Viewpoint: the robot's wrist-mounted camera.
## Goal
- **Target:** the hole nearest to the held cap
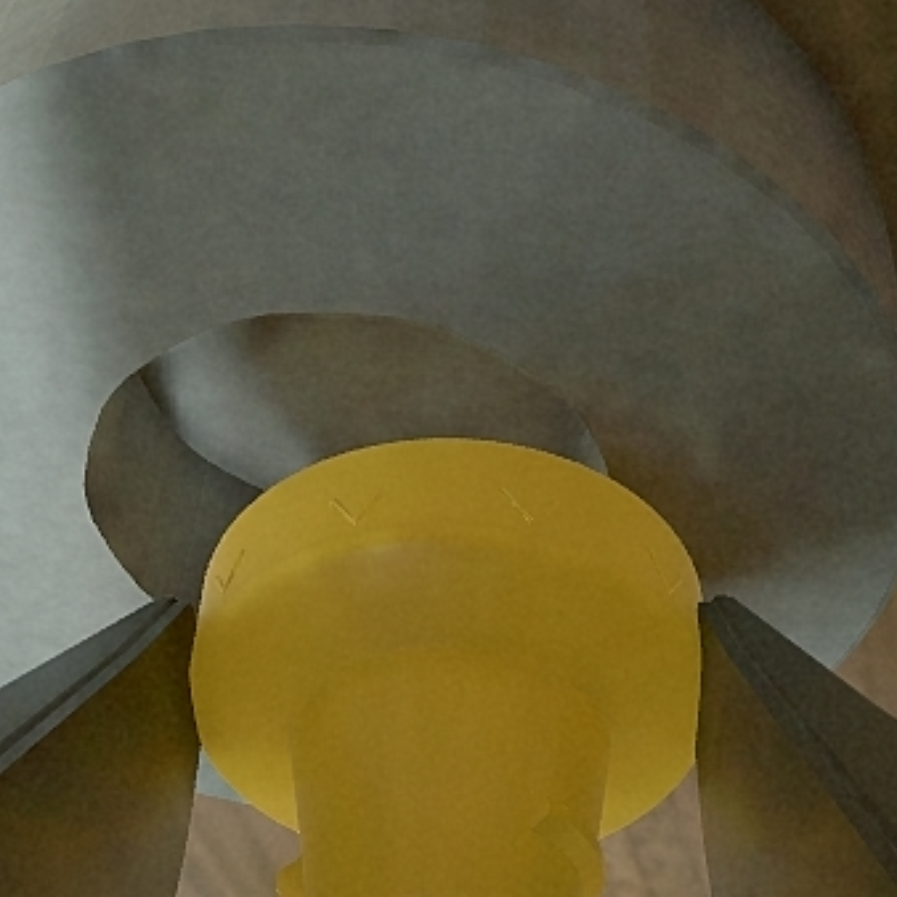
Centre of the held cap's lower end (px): (452, 618)
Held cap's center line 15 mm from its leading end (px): (447, 773)
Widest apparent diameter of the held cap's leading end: 499 px
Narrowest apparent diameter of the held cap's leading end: 331 px
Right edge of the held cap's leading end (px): (698, 636)
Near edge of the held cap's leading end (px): (475, 438)
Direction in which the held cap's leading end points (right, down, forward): [0.02, -0.61, 0.79]
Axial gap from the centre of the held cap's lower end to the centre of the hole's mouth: 5.9 mm
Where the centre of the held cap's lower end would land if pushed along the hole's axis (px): (456, 561)
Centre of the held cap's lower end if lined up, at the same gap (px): (341, 564)
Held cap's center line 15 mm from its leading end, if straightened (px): (440, 778)
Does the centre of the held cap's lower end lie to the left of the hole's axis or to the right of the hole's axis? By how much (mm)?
9.3 mm right
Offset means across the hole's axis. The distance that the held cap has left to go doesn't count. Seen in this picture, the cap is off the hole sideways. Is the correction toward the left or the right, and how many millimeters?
Toward the left, 9.3 mm
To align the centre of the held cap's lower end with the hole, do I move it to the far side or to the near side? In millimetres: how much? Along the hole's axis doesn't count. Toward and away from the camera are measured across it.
5.3 mm to the near side
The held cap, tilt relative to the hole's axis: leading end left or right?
Left
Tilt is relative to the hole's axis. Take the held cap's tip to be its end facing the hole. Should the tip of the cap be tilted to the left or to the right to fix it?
The tip should be tilted to the right.
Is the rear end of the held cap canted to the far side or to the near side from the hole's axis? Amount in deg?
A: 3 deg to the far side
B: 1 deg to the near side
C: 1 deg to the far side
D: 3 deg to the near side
D
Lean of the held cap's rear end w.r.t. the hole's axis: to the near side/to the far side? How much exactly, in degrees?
3 deg to the near side
